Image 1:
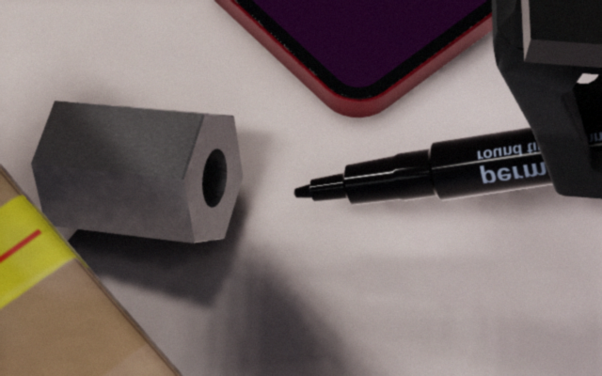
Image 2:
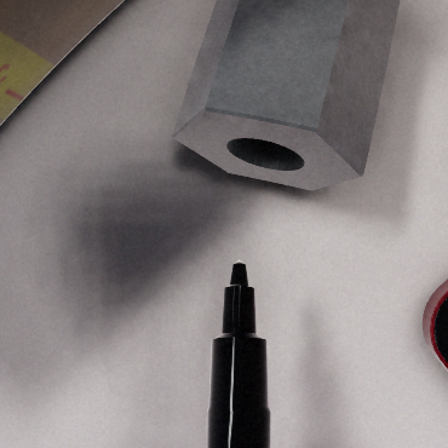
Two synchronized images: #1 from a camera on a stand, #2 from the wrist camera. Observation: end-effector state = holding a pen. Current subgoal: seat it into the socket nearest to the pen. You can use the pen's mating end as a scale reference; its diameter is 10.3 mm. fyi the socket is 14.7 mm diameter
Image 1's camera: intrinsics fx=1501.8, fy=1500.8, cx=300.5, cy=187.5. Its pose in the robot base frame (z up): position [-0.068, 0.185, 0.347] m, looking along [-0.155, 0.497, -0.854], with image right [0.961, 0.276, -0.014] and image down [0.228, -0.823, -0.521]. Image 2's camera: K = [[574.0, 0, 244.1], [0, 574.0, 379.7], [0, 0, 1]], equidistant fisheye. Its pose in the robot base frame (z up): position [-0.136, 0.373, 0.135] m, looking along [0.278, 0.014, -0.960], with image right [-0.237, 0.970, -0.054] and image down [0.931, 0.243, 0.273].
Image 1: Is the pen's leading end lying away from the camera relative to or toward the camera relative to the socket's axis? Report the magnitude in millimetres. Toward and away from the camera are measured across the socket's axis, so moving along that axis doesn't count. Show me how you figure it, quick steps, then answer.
Image 1: leading end at (292, 193), socket at (214, 178)
Image 2: leading end at (239, 259), socket at (265, 155)
Let g be the gap along the axis, d the offset away from image 1's camera, and s the offset downward in image 1
s ≈ 1.8 mm
In image 1 it looks 19.4 mm out along the axis: 0.91 g + 0.41 d = 19.4
In image 2 it looks 0.2 mm across the axis (right is positive): 0.57 d - 0.82 s = 0.2
Solving: g = 20.0 mm, d = 2.9 mm
So: 2.9 mm away
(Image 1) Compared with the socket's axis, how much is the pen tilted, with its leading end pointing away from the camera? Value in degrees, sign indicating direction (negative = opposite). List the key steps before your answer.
If it were straight, the pen would be seen about 69° from end-on
It's seen about 73° from end-on
Its rear end leans 73 - 69 = 4° away from the camera, so its leading end points toward the camera
So: -4
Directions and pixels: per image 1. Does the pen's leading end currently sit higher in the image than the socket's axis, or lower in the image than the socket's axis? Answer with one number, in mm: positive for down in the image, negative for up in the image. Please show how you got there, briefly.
Leading end at (292, 193), socket at (214, 178)
Gap along the axis ≈ 19.9 mm
Pushed straight in, it lands at (219, 186)
Its miss has a component of 7.4 px down in the image
Scale that way ≈ 3.98 px/mm
Offset = 7.4 / 3.98 = 1.9 mm
So: 1.9
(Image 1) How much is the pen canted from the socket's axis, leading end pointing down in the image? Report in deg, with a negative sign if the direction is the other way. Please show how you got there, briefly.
Leading end at (292, 193)
50 mm back along its center line: (491, 163)
If it were straight, that would be at (489, 214)
The difference has a component of 51.7 px up in the image
At about 4.22 px/mm, that's 51.7 / 4.22 = 12.3 mm
Its rear end leans asin(12.3 / 50) = 14° that way, so its leading end points down in the image
So: 14
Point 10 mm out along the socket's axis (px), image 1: (251, 182)
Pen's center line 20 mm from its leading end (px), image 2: (239, 367)
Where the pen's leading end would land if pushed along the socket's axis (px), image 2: (265, 161)
